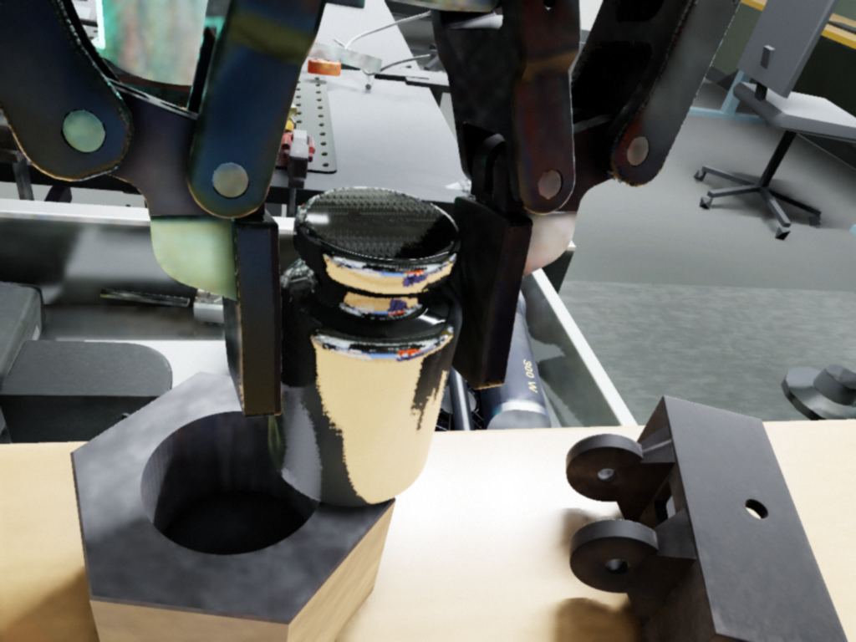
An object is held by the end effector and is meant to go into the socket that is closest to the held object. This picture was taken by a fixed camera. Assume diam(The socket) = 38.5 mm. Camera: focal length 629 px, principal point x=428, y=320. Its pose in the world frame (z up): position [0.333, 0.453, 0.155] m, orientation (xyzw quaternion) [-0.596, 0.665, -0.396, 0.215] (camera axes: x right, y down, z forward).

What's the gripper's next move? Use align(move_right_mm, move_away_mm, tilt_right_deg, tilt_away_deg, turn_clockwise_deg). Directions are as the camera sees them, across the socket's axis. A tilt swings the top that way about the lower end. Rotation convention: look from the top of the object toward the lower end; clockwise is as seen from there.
align(-24.5, -10.3, 1, -1, 0)
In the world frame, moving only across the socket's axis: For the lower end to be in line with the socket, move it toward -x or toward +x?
-x
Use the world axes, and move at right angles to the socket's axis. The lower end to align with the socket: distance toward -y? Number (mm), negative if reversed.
-25.5
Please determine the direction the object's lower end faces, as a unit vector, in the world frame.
[-0.03, -0.01, -1.00]
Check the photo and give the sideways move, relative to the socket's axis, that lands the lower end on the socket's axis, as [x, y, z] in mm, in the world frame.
[-7.6, 25.5, 0.0]
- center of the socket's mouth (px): x=236, y=475
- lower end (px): x=349, y=443
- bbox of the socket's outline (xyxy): [140, 411, 324, 554]
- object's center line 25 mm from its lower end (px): x=361, y=363
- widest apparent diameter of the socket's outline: 186 px
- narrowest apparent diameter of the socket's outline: 142 px
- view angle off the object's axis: 43 deg
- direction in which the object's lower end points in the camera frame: [-0.17, 0.80, 0.57]
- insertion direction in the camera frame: [-0.19, 0.78, 0.59]
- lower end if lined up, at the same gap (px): x=236, y=473
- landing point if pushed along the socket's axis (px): x=349, y=445
